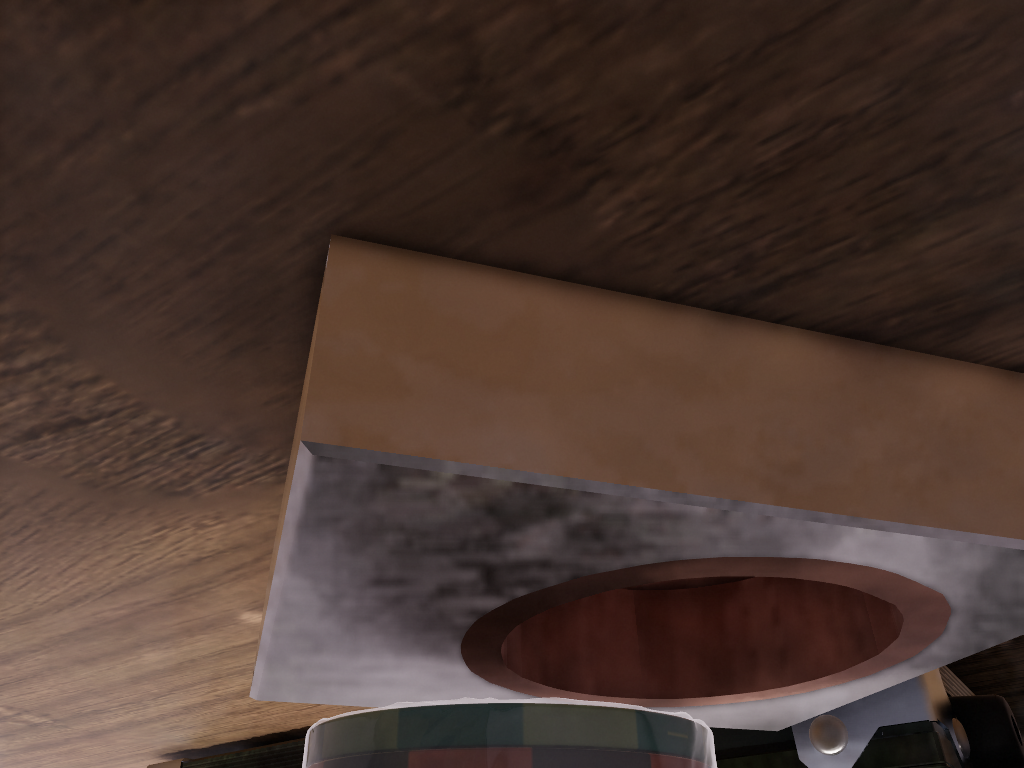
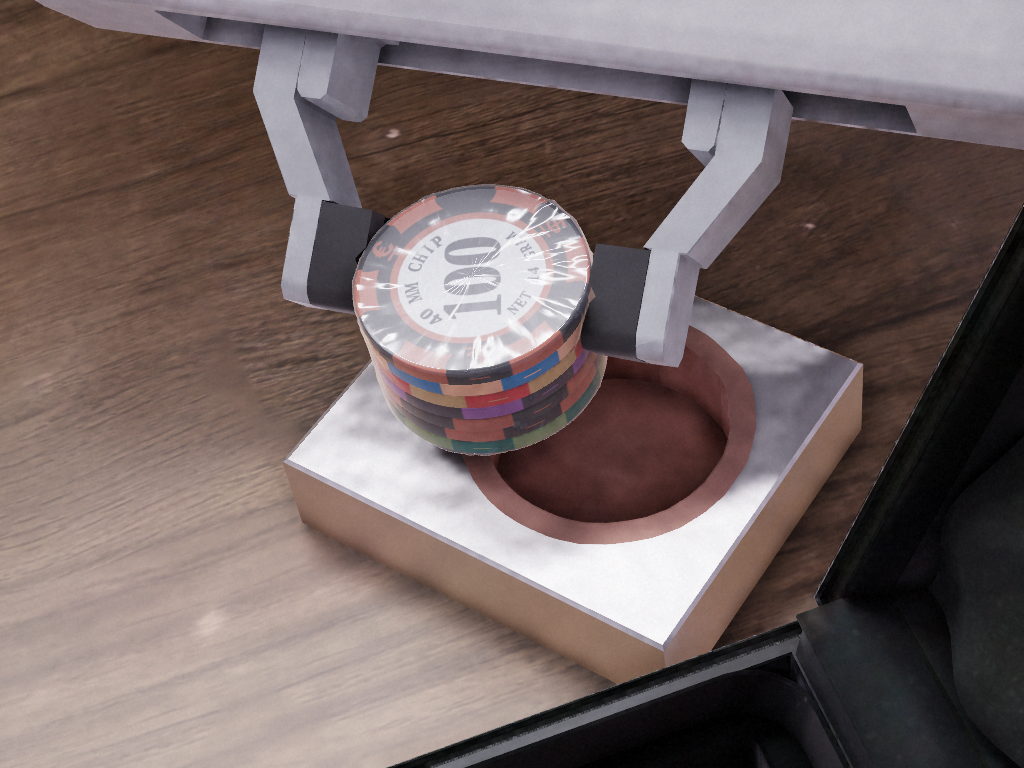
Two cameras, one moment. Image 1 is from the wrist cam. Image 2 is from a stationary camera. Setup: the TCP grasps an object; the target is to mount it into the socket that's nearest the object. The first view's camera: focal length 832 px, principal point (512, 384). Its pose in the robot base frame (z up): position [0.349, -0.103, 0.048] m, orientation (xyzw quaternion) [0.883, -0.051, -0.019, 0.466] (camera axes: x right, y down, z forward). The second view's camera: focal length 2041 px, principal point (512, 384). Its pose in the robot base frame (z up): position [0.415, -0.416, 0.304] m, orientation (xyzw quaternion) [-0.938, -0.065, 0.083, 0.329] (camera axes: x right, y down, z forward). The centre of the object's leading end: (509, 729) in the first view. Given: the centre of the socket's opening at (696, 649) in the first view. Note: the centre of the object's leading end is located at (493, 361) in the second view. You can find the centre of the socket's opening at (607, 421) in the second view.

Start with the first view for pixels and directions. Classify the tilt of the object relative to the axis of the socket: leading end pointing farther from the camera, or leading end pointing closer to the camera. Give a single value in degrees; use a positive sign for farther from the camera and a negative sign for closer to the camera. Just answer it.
-4

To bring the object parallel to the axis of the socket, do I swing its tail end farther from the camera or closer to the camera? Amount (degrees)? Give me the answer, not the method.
4 degrees closer

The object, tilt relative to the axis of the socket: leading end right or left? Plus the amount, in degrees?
1 degree right

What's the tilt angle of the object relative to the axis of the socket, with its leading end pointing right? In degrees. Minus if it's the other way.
1

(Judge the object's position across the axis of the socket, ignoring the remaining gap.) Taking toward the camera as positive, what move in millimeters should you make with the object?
-5 mm

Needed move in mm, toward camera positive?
-5 mm

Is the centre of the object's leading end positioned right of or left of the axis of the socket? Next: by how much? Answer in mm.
21 mm left

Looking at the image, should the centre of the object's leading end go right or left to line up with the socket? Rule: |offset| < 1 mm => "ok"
Right
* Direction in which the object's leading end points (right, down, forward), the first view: [0.00, -0.86, 0.51]
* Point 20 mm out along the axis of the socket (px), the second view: (598, 349)
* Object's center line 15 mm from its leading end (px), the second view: (480, 310)
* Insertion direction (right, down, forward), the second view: [0.11, 0.63, 0.77]
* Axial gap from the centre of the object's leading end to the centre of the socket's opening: 9 mm
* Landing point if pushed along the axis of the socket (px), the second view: (499, 392)
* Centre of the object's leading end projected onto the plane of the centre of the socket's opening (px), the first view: (508, 644)
